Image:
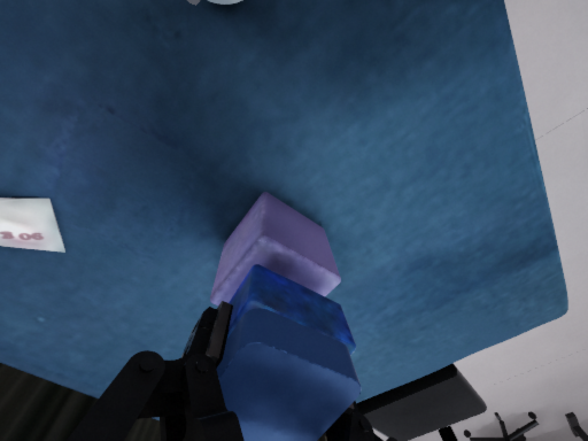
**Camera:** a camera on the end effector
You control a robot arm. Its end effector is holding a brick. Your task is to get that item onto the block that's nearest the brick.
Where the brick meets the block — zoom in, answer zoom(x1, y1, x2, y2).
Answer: zoom(90, 111, 420, 441)
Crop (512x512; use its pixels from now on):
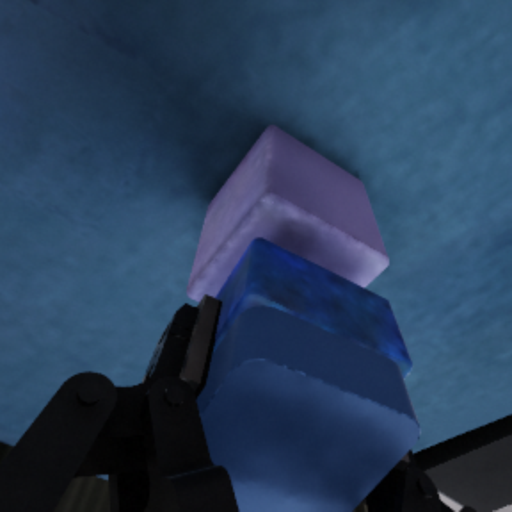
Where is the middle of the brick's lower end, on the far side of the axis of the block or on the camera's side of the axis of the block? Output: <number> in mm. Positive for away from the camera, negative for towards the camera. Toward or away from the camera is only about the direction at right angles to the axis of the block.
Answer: 0.2
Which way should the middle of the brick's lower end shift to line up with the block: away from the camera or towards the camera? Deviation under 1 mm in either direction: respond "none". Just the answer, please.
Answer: none
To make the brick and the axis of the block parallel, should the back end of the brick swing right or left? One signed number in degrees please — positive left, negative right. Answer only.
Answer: 0
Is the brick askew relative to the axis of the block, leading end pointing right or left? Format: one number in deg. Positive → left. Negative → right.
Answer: 0
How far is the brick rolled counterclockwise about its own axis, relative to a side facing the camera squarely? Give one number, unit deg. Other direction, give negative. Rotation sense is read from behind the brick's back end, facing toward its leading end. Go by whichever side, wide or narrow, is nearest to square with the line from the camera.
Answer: -31
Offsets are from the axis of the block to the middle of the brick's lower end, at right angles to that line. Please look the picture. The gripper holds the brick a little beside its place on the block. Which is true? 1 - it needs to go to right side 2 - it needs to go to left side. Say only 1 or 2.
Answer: 1
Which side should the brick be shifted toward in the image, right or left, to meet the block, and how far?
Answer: Right, 1.2 mm
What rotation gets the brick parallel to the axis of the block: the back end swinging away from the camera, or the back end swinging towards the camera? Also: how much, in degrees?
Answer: 10° away
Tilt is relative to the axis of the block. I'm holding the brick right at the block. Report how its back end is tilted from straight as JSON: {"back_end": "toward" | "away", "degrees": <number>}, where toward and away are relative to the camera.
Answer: {"back_end": "toward", "degrees": 10}
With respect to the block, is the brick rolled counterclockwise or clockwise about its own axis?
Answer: counterclockwise
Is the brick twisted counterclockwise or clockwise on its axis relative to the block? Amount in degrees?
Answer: 4° counterclockwise
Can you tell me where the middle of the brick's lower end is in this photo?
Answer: (286, 327)
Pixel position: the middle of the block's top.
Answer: (288, 282)
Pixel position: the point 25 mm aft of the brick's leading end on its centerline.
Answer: (286, 379)
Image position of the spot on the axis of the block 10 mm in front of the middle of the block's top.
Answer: (288, 299)
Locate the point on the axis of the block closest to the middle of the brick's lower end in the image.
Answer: (289, 327)
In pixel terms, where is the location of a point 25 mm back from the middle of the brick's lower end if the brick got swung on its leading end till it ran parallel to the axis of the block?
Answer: (286, 388)
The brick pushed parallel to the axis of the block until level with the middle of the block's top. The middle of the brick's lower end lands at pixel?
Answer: (285, 282)
